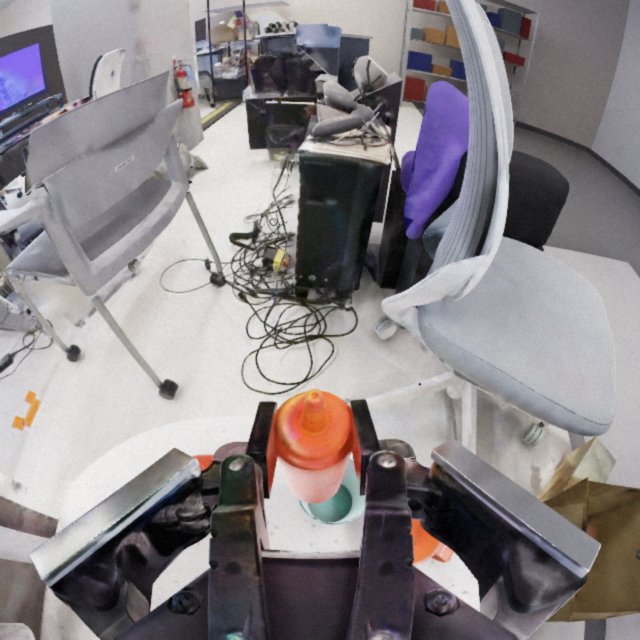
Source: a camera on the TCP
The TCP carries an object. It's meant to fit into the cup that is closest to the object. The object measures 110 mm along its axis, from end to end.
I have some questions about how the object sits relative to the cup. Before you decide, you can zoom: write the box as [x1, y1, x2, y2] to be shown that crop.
[210, 390, 400, 580]
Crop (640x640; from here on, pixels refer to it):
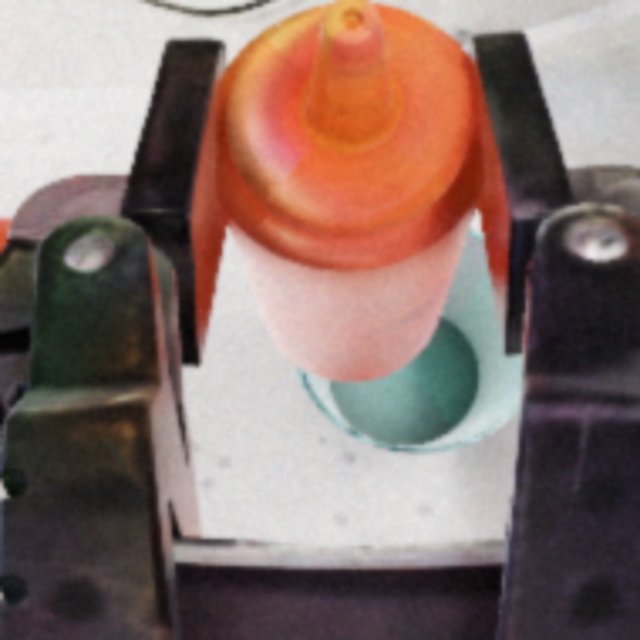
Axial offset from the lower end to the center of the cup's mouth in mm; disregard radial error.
Hard to tell from nearly end-on: about 0 to 15 mm. A side view would help.
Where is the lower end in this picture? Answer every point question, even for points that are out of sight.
(351, 295)
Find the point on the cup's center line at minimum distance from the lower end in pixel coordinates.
(422, 329)
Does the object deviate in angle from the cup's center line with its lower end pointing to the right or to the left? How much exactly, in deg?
Left, 1°
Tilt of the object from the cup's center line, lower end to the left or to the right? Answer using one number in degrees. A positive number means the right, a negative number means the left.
-1
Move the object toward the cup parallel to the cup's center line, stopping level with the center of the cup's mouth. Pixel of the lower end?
(351, 300)
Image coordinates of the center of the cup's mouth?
(420, 334)
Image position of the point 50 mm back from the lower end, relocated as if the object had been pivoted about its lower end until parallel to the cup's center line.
(352, 223)
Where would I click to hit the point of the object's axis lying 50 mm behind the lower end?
(358, 240)
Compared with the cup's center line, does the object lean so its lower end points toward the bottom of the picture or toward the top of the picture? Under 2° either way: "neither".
Up
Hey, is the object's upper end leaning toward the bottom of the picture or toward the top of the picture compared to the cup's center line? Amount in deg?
Down, 3°
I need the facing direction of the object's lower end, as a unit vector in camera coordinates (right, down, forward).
[-0.04, 0.61, 0.79]
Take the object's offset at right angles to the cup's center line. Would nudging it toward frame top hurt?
Yes
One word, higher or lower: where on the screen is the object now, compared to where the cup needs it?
higher
